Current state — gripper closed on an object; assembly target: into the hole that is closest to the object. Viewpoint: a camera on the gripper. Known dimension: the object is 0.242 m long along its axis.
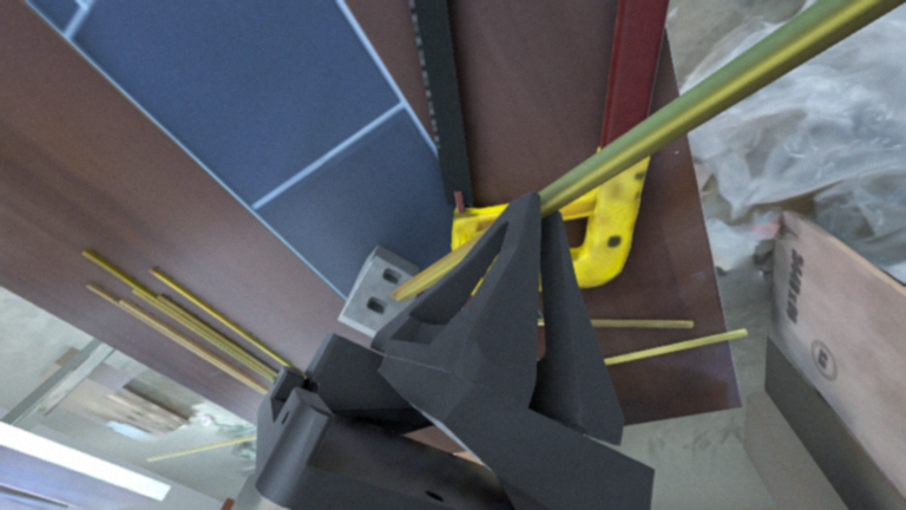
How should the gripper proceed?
Tilt the object's back end 7.7° left and 3.8° toward the bottom of the picture, pivoting on its leading end. Move the object 4.8 mm left. Then slide it straight in.
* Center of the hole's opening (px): [377, 305]
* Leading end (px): [397, 297]
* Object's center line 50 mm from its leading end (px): [437, 271]
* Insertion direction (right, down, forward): [-0.45, 0.34, 0.82]
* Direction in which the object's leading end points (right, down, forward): [-0.57, 0.38, 0.73]
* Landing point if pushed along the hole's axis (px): [383, 307]
